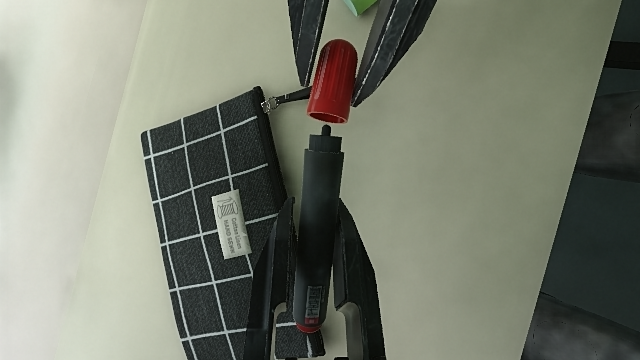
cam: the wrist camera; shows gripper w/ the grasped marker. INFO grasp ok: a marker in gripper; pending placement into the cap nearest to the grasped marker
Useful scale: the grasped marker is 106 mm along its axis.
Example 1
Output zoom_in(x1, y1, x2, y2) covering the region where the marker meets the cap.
zoom_in(250, 100, 390, 240)
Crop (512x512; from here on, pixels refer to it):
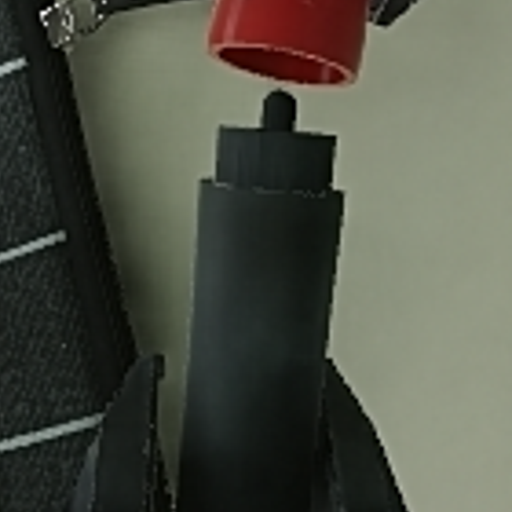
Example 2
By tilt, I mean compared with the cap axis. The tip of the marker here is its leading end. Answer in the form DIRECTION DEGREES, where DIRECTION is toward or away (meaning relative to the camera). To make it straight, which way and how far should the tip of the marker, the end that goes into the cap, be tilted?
away 10
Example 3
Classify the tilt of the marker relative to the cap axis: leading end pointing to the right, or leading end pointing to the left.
left
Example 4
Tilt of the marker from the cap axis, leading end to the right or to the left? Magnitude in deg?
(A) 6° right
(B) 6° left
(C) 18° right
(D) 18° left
B
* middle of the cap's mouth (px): (281, 66)
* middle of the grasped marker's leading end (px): (281, 89)
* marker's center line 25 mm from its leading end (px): (263, 282)
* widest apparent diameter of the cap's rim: 131 px
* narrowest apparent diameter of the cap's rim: 29 px
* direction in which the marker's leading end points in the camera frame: [0.09, -0.98, -0.19]
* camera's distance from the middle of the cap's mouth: 12.6 cm
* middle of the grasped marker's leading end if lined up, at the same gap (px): (277, 88)
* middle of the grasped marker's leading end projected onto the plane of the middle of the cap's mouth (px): (285, 66)
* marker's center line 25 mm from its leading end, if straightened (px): (243, 282)
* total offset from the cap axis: 0.5 mm
